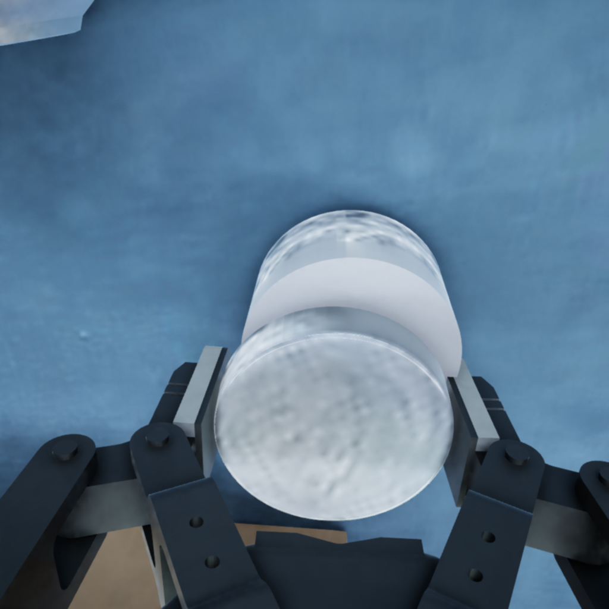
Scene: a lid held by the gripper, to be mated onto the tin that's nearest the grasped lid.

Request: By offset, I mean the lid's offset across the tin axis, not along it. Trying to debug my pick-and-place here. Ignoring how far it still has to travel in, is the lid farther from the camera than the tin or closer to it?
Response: Farther
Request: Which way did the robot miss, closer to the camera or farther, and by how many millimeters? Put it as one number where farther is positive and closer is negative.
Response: +13.1 mm
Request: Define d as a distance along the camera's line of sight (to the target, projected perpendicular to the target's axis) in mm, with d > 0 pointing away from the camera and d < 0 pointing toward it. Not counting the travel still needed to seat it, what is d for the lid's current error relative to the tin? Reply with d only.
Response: 13.1
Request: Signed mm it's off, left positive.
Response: 4.7 mm
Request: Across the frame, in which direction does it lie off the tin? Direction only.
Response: left
